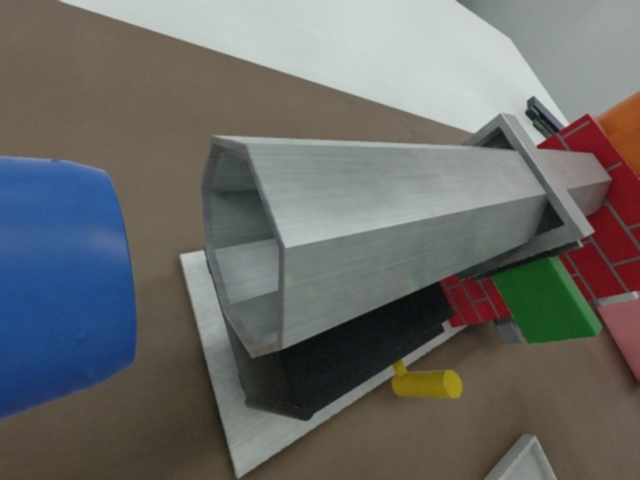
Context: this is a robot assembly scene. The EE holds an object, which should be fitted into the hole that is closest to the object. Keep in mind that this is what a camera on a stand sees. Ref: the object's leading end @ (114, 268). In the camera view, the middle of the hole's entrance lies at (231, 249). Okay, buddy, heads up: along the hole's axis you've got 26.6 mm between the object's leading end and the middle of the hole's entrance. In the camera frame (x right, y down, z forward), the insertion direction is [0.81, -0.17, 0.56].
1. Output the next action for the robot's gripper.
Tilt the object's tail end 3.0° toward the bottom of the picture and 8.4° to the far side, pivoting on its leading end. Shift the object 0.8 mm toward the bottom of the picture and 5.2 mm to the near side. Then slide it straight in.
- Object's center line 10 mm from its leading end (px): (57, 276)
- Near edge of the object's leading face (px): (132, 265)
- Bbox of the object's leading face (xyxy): [98, 169, 137, 366]
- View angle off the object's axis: 83.7°
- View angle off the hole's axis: 73.2°
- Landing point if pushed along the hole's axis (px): (225, 247)
